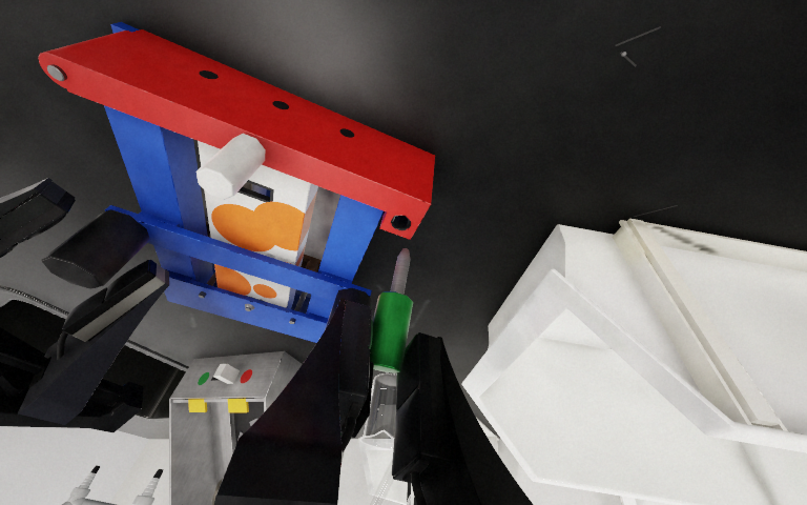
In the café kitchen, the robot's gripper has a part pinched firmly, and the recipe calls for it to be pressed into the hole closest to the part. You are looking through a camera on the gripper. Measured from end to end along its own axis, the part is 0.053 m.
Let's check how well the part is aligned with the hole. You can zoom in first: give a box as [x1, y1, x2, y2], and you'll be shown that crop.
[330, 190, 470, 330]
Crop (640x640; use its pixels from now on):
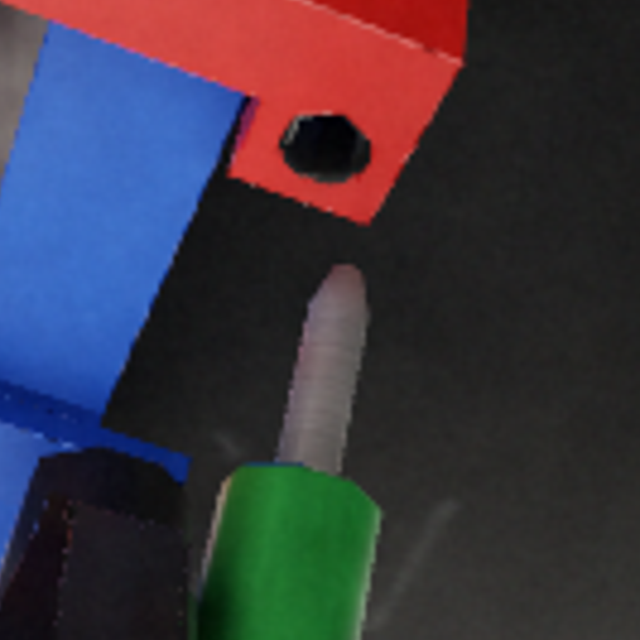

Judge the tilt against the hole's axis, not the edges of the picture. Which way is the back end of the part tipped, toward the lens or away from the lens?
Away from the lens

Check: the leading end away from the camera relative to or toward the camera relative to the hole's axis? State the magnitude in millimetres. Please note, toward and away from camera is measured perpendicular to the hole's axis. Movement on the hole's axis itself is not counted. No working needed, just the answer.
8 mm away

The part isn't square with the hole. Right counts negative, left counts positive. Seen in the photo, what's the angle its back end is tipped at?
2°

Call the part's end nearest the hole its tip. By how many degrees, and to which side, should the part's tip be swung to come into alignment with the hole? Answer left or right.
2 degrees, left

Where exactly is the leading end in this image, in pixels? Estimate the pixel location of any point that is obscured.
(347, 270)

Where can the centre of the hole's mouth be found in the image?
(324, 150)

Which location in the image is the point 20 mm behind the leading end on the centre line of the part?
(310, 450)

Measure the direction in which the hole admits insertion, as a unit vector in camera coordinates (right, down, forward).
[0.12, -0.72, 0.69]

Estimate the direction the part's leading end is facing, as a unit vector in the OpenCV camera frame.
[0.18, -0.86, 0.48]

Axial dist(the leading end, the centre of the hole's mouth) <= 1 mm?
No

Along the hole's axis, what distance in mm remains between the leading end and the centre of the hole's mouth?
8 mm

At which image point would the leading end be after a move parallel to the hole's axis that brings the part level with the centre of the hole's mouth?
(356, 213)
